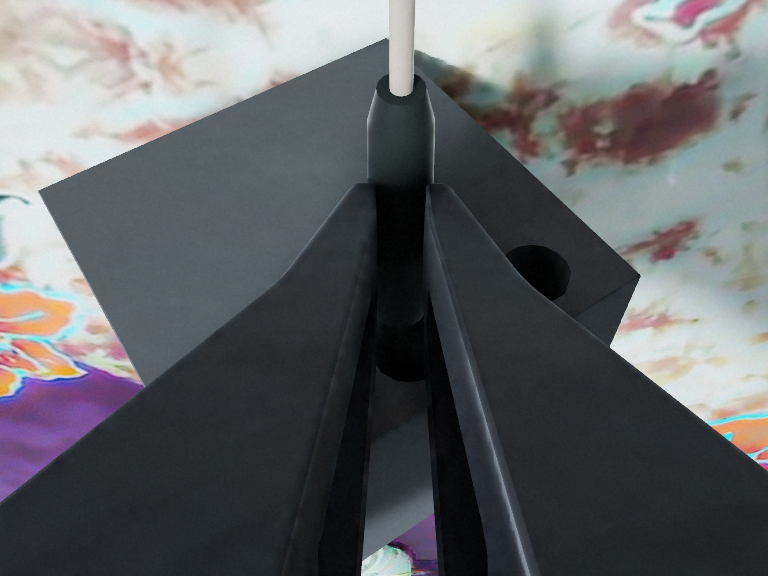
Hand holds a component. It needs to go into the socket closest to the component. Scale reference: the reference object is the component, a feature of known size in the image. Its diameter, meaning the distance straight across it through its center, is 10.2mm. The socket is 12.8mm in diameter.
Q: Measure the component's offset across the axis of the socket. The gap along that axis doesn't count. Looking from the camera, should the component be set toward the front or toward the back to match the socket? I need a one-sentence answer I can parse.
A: It should be set toward the front.
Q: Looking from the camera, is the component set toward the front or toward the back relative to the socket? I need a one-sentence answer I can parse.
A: It is set toward the back.
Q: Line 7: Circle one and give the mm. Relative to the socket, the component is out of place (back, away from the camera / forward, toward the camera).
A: Back, away from the camera, 6 mm
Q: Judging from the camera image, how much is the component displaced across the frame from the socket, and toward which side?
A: 2 mm toward the left
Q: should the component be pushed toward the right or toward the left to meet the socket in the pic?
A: toward the right
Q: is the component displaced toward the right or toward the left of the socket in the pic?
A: toward the left
